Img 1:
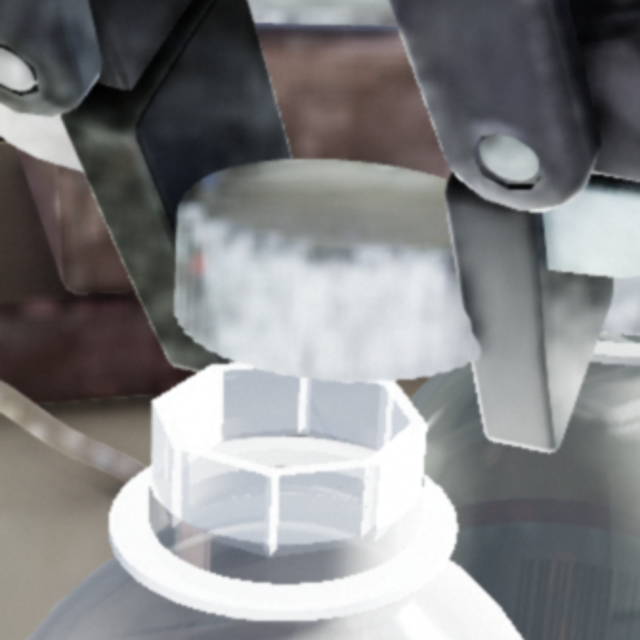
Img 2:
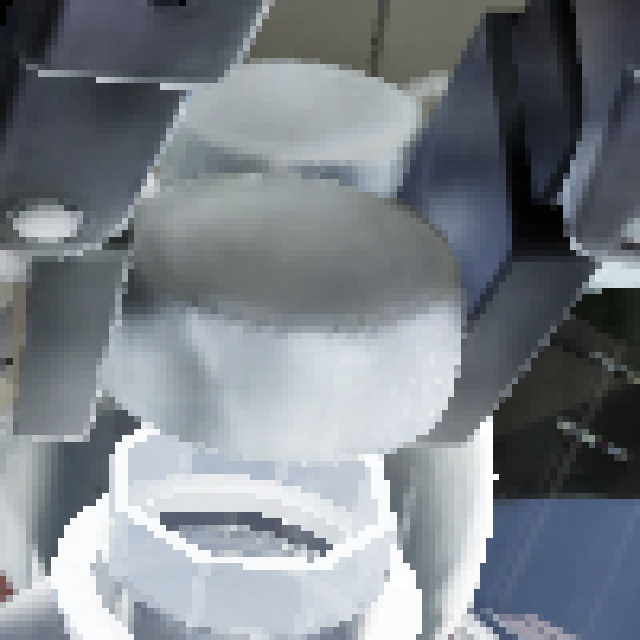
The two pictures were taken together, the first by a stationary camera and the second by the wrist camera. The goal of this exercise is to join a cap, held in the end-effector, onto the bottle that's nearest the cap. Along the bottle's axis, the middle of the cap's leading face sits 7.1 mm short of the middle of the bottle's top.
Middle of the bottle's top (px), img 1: [291, 411]
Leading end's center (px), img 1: [340, 317]
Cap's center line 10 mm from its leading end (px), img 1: [347, 215]
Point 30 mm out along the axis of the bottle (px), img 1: [303, 87]
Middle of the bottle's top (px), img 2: [250, 481]
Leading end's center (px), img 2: [267, 366]
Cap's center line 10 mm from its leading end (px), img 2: [284, 260]
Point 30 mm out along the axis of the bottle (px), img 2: [304, 154]
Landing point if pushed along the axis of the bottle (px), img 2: [256, 434]
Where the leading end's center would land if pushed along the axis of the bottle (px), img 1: [337, 386]
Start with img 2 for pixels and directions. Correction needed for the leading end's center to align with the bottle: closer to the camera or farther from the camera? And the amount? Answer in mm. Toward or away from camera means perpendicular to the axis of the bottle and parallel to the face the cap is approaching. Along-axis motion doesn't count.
7.1 mm closer
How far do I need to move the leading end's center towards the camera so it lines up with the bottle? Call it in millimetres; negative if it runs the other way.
+7.1
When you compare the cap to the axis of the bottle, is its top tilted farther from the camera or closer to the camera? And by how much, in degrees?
1° farther
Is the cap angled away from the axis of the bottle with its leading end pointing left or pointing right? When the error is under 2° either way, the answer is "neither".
neither
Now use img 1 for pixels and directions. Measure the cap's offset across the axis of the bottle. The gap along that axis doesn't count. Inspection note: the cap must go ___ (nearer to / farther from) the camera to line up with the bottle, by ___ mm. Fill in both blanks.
Nearer to, 5.8 mm
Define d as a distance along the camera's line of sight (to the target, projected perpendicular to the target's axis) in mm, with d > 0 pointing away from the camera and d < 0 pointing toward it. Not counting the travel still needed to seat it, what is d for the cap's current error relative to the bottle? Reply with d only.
5.8
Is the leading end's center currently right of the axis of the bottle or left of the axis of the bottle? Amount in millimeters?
4.1 mm right
